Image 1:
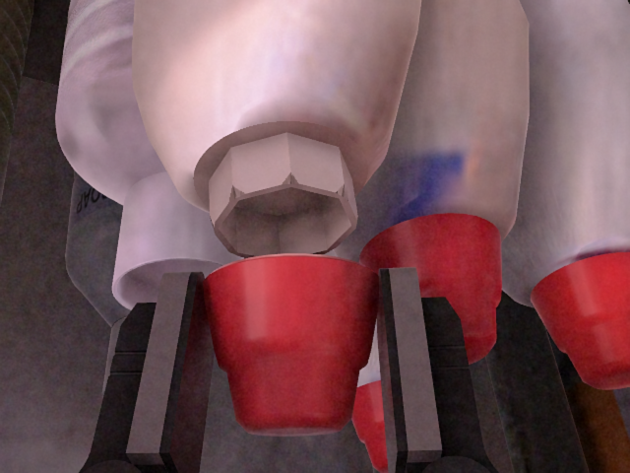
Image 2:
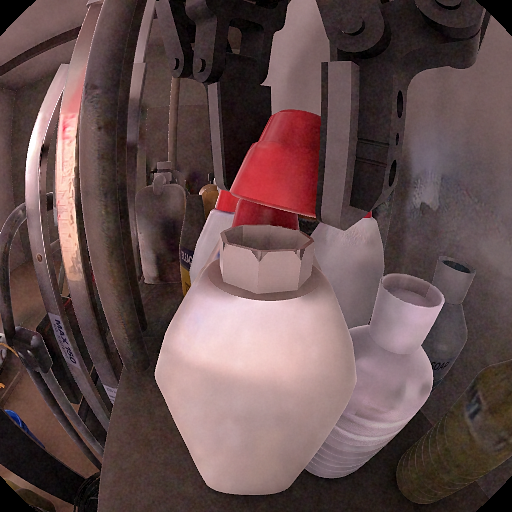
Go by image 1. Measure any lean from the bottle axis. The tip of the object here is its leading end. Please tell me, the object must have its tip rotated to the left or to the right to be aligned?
To the left.
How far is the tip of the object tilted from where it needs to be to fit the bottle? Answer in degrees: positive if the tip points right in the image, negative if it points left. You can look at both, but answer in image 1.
+4°
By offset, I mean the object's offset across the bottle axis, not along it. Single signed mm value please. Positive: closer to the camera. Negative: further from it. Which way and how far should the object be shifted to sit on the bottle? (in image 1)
8
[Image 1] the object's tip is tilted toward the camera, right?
yes
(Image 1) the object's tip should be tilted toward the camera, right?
no
